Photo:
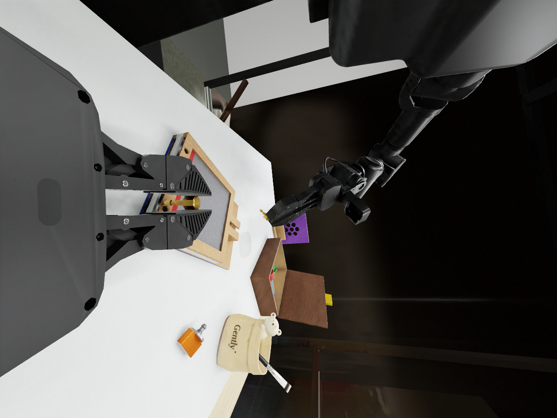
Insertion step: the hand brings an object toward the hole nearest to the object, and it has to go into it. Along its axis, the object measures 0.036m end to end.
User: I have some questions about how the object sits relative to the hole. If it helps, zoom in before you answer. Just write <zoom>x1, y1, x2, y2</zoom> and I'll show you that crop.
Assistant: <zoom>120, 150, 220, 250</zoom>
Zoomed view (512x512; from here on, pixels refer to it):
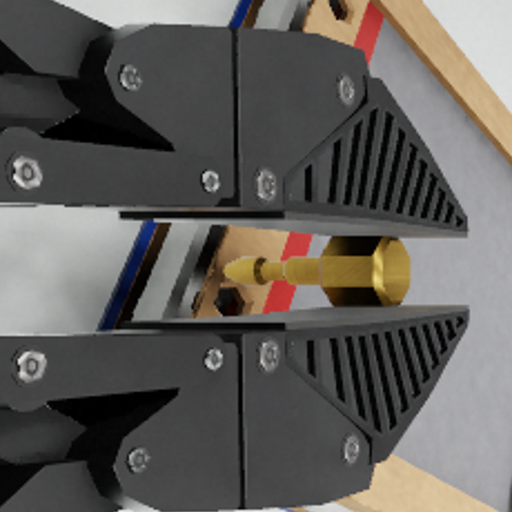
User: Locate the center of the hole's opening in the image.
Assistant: (234, 303)
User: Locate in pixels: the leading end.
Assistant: (226, 271)
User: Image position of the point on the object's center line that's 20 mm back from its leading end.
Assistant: (319, 271)
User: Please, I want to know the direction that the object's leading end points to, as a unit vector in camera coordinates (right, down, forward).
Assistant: [-1.00, 0.00, 0.03]
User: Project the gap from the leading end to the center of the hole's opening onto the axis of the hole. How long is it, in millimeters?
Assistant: 1 mm
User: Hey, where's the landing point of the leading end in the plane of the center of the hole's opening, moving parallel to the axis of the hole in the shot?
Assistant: (222, 271)
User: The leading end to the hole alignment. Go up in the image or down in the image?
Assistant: Down
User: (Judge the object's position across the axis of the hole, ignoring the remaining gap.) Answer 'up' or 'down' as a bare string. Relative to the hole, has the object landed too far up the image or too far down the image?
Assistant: up
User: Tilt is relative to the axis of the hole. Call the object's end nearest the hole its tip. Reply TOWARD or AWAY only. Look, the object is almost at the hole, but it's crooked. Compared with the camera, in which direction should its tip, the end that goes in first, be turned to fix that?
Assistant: AWAY
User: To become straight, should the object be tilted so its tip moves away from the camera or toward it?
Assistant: It should be tilted so its tip moves away from the camera.
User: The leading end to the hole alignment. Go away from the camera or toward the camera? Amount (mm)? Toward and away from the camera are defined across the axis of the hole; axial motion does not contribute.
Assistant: Away, 2 mm
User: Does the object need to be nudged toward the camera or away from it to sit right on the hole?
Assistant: Away from it
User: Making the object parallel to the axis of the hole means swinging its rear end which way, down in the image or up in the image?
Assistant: Up
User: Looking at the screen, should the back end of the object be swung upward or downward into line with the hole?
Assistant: upward
